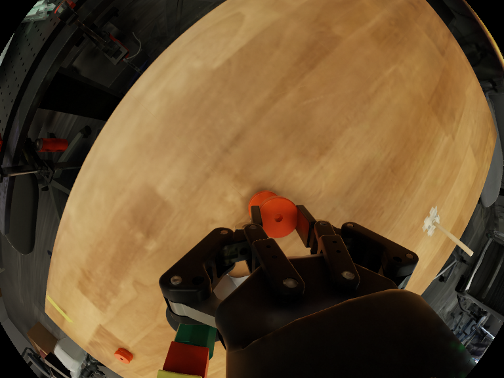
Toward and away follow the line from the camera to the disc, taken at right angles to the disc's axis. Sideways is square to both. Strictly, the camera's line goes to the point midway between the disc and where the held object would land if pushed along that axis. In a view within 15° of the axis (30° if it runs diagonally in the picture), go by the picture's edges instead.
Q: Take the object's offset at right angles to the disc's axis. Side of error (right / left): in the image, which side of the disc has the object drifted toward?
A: Right
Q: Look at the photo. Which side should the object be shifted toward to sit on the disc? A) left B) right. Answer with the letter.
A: A
